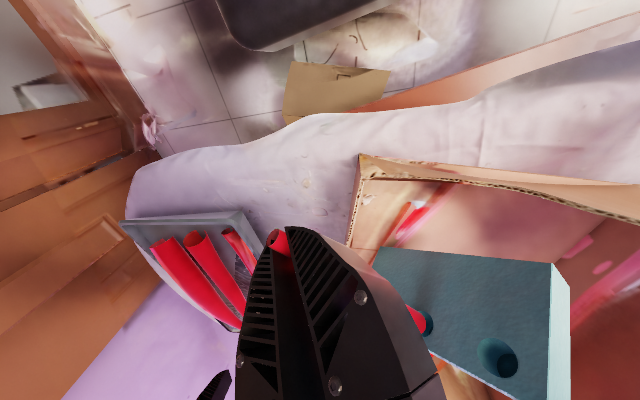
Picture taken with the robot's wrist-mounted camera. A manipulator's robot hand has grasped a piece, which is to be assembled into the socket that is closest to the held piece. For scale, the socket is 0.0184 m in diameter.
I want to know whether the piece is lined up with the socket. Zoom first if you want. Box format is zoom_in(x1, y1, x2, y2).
zoom_in(370, 270, 470, 370)
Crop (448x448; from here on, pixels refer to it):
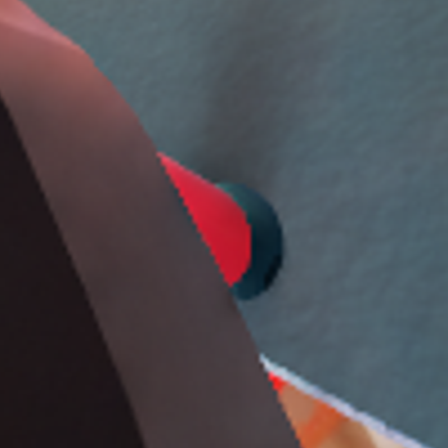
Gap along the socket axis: 4 mm

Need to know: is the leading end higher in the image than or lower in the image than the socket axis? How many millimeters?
Lower, 2 mm

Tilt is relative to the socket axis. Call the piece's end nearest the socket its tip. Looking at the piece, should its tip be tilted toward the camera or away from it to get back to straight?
toward

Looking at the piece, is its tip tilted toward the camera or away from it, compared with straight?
away
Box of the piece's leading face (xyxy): [155, 182, 251, 292]

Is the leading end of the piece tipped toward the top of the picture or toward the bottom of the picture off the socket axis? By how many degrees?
Up, 2 degrees
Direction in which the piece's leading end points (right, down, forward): [0.69, 0.57, 0.45]
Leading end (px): (201, 235)

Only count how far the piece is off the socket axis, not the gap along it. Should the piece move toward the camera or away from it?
toward

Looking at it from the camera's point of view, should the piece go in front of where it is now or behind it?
front
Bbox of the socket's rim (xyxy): [180, 182, 283, 301]
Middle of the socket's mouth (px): (230, 239)
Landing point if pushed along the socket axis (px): (214, 245)
